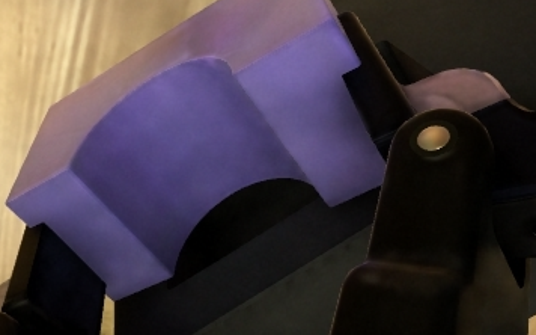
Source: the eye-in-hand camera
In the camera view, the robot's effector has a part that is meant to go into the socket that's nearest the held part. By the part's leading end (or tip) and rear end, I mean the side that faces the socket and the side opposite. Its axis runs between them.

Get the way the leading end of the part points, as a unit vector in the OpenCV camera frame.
[0.57, 0.72, 0.40]

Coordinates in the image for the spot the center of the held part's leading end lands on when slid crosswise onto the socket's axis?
(281, 149)

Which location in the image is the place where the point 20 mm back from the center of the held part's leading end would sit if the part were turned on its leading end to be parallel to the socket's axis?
(200, 125)

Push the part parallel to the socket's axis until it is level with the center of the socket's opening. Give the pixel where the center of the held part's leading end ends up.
(251, 188)

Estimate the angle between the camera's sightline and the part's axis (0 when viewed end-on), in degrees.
54.8

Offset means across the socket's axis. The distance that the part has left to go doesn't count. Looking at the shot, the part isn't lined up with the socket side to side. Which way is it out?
Left

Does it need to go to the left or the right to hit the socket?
right

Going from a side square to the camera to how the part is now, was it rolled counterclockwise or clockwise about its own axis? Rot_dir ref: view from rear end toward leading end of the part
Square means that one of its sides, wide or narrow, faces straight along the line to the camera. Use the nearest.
Clockwise

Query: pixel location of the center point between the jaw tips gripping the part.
(200, 109)

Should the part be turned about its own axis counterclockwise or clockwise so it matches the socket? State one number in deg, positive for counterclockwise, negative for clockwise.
+11.0

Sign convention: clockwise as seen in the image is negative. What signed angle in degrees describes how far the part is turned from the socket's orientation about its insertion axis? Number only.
-11.0

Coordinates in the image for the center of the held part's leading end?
(246, 183)

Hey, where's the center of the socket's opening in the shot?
(285, 154)

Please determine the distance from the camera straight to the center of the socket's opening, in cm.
13.8 cm

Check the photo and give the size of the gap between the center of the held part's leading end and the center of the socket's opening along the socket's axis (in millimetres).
2.0

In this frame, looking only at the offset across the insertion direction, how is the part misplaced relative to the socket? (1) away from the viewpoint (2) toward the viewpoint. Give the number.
2

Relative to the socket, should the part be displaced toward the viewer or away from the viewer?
Away from the viewer

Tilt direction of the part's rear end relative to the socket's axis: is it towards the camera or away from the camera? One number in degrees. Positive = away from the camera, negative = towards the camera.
-1.0

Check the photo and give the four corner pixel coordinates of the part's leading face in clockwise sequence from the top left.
(132, 193), (371, 68), (426, 167), (112, 306)
